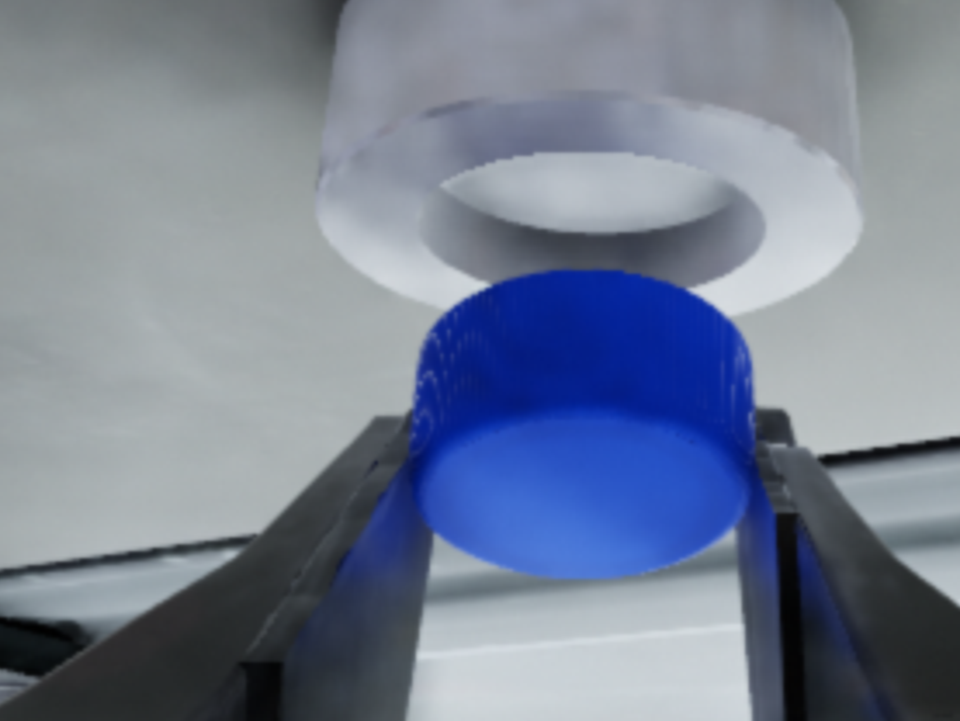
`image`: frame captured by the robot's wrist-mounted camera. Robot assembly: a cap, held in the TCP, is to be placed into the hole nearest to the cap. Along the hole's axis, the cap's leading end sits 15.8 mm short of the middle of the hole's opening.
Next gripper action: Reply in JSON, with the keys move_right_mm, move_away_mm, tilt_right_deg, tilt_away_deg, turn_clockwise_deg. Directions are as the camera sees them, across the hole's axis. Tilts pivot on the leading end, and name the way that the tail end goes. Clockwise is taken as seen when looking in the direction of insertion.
{"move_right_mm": 0.2, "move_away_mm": 2.6, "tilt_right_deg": 0, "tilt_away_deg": 16, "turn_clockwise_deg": 0}
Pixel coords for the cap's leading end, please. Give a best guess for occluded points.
[586, 374]
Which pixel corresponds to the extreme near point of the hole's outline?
[594, 151]
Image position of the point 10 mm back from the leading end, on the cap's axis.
[583, 468]
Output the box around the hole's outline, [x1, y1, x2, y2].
[416, 151, 766, 299]
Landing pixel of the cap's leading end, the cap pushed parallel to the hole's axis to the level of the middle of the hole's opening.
[590, 222]
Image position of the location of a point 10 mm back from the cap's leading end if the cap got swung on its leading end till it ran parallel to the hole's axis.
[582, 481]
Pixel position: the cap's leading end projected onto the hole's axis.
[587, 384]
